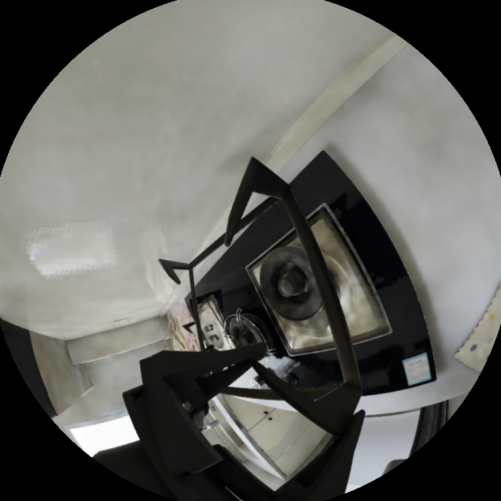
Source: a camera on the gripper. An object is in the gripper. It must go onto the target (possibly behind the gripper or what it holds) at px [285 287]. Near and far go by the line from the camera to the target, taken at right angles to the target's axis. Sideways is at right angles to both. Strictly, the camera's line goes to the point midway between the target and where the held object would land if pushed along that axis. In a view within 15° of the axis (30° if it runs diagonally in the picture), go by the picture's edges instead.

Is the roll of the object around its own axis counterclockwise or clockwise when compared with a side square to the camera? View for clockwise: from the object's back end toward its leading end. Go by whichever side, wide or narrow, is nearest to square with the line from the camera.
Counterclockwise
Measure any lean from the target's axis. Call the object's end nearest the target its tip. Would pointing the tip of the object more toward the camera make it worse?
No
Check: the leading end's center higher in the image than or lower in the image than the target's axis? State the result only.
Lower
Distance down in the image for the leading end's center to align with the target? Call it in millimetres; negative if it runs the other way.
-2.9
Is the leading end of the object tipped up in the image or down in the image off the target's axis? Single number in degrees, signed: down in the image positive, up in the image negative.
15
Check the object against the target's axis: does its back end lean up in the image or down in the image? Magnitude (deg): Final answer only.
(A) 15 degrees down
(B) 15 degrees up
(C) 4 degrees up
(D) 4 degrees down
B
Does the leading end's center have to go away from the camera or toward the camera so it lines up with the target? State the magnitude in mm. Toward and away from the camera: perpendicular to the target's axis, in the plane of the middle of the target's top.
Away, 5.8 mm
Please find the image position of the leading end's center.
(242, 311)
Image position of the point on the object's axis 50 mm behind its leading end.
(206, 313)
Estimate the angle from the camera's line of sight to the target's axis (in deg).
40 degrees
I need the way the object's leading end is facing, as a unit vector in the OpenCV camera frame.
[0.68, 0.18, 0.71]
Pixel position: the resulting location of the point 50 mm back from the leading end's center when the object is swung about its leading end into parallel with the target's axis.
(206, 327)
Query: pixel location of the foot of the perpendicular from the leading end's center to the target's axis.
(238, 310)
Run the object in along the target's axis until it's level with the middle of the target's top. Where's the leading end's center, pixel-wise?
(288, 287)
